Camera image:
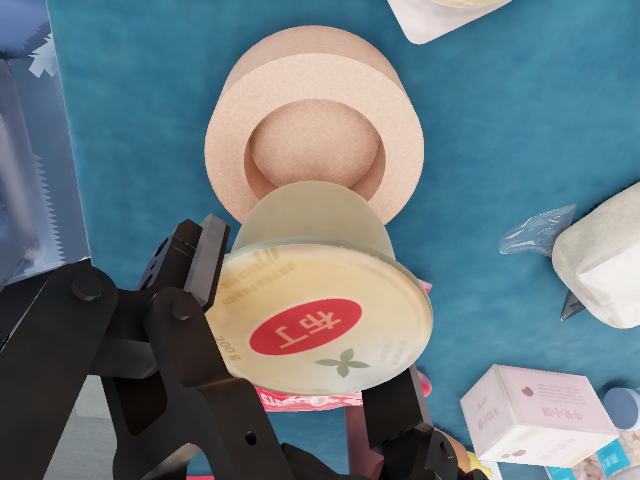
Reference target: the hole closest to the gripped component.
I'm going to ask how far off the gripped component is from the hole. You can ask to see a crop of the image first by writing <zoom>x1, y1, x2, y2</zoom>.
<zoom>120, 20, 460, 360</zoom>
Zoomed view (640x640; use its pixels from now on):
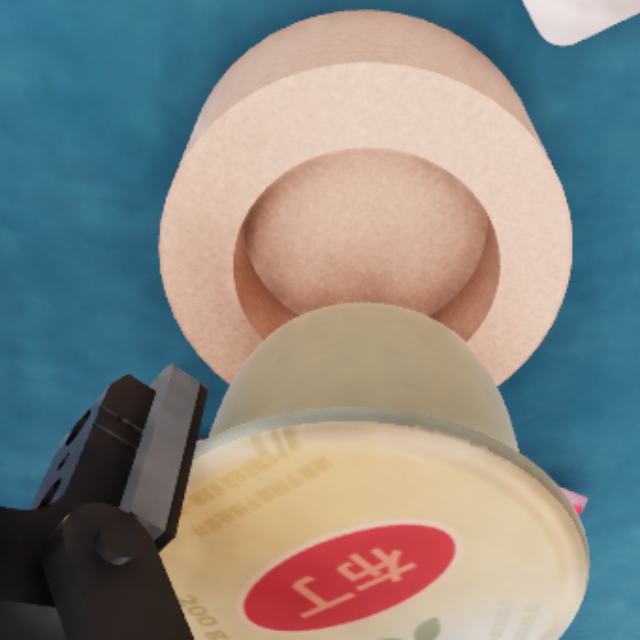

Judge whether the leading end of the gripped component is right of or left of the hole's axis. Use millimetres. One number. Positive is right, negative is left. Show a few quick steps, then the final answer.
Leading end at (366, 403), hole at (367, 278)
Gap along the axis ≈ 32.1 mm
Pushed straight in, it lands at (363, 321)
Its miss has a component of 4.9 px left
Scale that way ≈ 4.1 px/mm
Offset = 4.9 / 4.1 = 1.2 mm
So: -1.2

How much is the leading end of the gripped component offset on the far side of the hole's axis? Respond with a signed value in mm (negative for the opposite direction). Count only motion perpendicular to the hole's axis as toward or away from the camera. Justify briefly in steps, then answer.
Leading end at (366, 403), hole at (367, 278)
Gap along the axis ≈ 32.1 mm
Pushed straight in, it lands at (363, 321)
Its miss has a component of 43.0 px away from the camera
Scale that way ≈ 3.51 px/mm
Offset = 43.0 / 3.51 = 12.3 mm
So: 12.3

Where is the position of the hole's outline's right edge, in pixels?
(500, 274)

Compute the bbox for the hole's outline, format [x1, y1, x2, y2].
[233, 148, 500, 382]

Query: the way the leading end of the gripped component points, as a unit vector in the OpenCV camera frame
[0.02, -0.65, 0.76]
